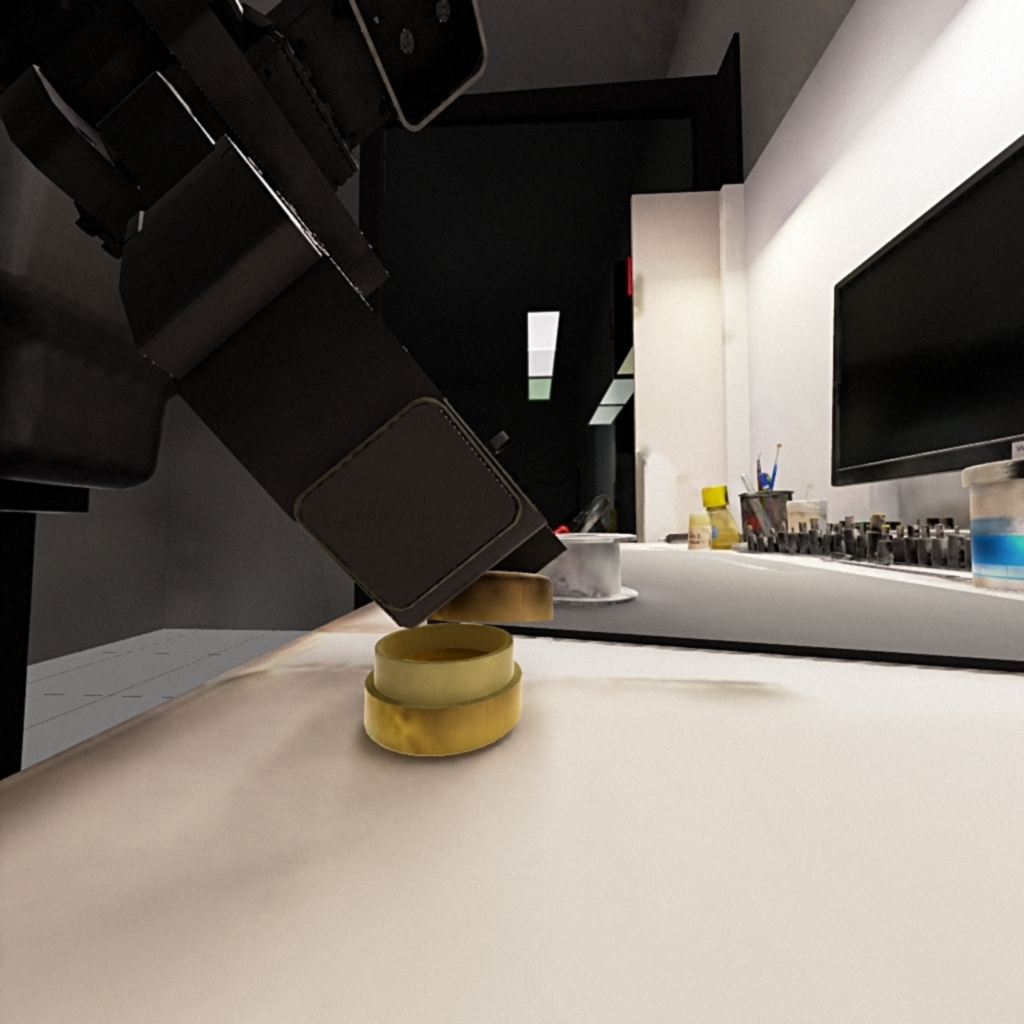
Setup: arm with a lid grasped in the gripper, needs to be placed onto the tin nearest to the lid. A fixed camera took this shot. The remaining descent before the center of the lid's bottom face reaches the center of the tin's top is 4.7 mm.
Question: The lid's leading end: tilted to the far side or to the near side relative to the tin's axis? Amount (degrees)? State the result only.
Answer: 11 deg to the near side

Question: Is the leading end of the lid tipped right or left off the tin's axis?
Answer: Left

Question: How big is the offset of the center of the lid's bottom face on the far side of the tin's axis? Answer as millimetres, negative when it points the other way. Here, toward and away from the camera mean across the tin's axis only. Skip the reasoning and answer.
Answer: -2

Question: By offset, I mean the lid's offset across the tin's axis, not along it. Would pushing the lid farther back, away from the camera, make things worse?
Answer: No
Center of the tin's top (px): [446, 639]
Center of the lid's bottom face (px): [476, 617]
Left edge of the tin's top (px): [375, 642]
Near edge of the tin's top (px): [443, 663]
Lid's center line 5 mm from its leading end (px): [477, 590]
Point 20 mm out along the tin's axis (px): [447, 538]
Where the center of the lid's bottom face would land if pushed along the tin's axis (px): [476, 641]
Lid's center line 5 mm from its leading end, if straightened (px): [476, 591]
